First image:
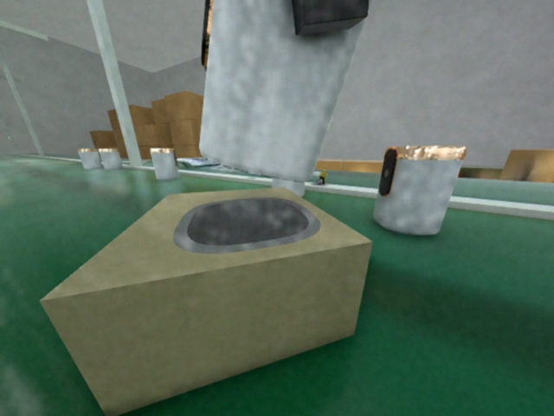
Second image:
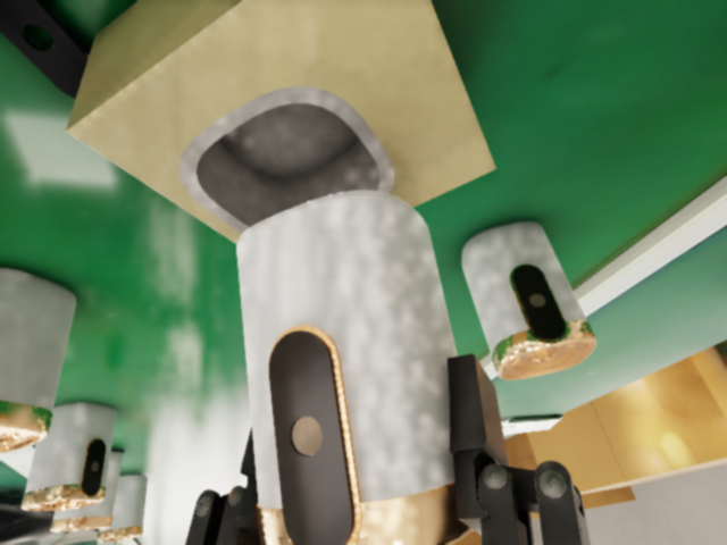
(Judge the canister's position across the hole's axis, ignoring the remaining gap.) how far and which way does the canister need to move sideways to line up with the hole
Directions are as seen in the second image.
11 mm left
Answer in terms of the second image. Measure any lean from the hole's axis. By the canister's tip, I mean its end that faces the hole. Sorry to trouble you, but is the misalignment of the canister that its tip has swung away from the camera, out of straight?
No
